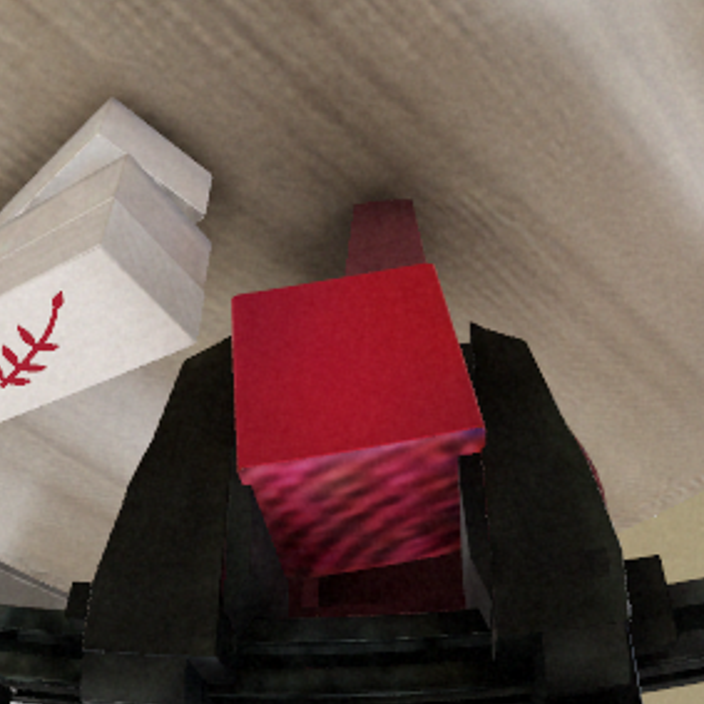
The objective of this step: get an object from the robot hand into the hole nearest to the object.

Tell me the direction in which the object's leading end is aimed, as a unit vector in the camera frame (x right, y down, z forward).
[0.11, 0.83, 0.55]
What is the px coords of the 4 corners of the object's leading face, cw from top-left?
x=266, y=422, x=442, y=392, x=484, y=547, x=279, y=582
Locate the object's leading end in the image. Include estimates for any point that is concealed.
x=367, y=482
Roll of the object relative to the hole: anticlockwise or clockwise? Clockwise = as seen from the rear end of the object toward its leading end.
Anticlockwise
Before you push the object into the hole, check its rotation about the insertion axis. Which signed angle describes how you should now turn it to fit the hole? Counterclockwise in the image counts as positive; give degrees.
-8°
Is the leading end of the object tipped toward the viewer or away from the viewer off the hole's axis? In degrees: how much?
1° toward
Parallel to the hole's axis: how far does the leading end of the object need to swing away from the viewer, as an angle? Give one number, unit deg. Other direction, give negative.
1
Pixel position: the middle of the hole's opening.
x=396, y=519
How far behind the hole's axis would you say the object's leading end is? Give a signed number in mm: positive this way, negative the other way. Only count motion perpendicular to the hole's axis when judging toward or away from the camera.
-0.5
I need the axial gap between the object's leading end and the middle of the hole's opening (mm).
12.8
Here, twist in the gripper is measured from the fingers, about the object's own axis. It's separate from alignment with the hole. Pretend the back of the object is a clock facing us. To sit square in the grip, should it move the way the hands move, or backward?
It should move the way the hands move, 8°.
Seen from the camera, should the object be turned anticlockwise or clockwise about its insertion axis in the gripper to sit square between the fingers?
Clockwise
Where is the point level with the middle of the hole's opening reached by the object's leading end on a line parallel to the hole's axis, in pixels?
x=374, y=524
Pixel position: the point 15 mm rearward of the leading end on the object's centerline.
x=356, y=421
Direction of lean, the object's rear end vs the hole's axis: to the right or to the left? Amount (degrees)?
0°
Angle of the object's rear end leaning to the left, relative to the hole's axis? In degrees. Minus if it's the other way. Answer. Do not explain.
0
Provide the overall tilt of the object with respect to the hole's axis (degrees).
1
